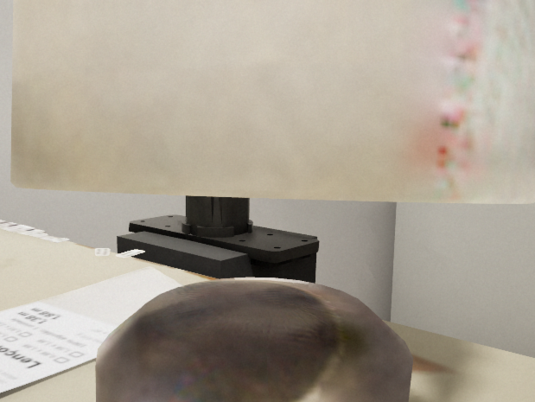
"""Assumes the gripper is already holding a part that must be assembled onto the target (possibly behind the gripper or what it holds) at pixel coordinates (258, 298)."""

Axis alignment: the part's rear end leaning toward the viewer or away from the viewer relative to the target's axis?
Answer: Away
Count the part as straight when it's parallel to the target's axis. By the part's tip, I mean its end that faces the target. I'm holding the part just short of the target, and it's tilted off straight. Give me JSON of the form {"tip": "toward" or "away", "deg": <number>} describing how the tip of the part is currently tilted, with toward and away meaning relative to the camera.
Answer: {"tip": "toward", "deg": 7}
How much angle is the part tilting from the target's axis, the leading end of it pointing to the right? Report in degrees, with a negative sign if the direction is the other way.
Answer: -1
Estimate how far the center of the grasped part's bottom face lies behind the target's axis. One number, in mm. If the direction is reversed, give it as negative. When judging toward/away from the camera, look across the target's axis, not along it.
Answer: +8.3
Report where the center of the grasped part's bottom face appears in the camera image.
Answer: [270, 193]
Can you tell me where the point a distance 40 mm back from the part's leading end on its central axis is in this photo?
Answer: [277, 18]
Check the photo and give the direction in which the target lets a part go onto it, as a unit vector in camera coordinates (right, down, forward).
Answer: [0.00, 0.97, 0.22]
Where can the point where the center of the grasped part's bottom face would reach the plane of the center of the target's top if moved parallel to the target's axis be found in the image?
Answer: [267, 288]
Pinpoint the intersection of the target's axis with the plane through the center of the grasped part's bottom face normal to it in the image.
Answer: [261, 198]
